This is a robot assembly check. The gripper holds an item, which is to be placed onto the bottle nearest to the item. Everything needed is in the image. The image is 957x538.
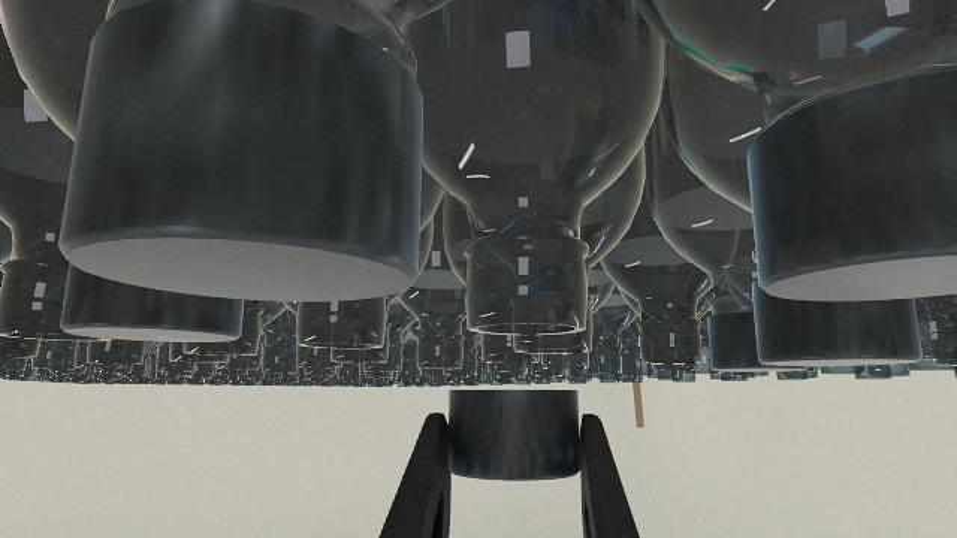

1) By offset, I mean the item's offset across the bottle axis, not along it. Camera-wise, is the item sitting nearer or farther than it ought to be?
farther
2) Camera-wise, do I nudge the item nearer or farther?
nearer
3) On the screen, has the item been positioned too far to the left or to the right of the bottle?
It has been positioned too far to the left.
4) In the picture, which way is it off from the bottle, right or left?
left
